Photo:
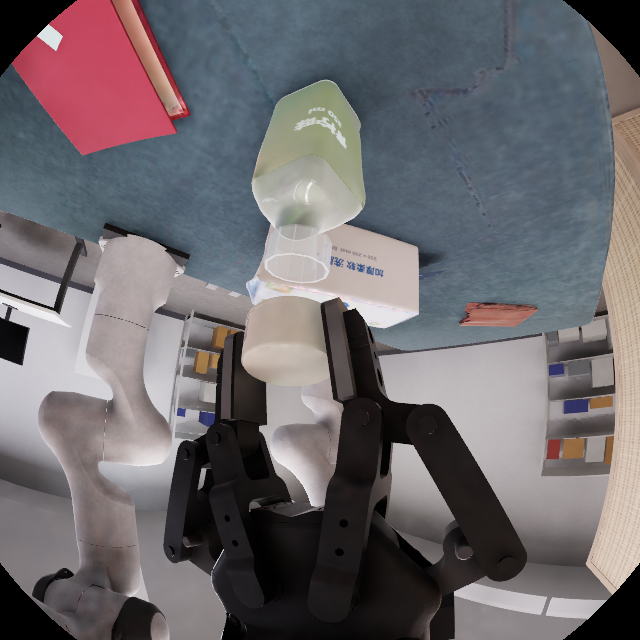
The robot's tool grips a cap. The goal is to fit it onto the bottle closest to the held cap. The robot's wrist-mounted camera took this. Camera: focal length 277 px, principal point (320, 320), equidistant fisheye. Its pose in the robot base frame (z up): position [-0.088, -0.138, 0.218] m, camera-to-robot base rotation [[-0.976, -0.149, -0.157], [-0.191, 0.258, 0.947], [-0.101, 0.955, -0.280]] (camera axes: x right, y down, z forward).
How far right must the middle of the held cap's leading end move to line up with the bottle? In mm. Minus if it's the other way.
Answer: -1
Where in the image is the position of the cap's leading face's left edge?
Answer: (246, 322)
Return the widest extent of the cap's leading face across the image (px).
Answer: 91 px
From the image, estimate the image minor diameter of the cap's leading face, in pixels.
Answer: 53 px
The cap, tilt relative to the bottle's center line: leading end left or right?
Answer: Left
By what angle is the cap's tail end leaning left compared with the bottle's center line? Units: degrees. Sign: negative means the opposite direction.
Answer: -4
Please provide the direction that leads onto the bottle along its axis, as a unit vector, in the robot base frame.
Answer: [0.00, 0.00, -1.00]
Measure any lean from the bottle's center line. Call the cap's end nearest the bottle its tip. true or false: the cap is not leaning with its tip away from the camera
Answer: false
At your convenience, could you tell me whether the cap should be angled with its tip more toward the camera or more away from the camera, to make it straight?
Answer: Toward
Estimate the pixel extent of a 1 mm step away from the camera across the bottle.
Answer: 0.9
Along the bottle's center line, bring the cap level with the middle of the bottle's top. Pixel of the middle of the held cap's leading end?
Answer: (300, 259)
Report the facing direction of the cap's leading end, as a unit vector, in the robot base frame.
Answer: [0.04, 0.36, -0.93]
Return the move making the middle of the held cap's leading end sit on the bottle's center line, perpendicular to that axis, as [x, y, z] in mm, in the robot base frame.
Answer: [0.8, 11.2, 0.0]
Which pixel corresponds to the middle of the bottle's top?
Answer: (296, 269)
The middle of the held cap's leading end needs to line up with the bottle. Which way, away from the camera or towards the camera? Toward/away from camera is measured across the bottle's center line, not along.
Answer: Away
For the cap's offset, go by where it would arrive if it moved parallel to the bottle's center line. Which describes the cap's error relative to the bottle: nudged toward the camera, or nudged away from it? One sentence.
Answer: It's nudged toward the camera.
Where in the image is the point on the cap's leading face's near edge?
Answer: (294, 295)
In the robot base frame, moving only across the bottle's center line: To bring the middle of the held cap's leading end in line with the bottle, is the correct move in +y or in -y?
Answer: +y
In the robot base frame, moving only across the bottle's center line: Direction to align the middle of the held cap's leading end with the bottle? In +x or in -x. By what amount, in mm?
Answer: +x, 1 mm
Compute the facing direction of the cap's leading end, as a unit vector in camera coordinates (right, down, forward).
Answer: [-0.02, -0.80, 0.59]
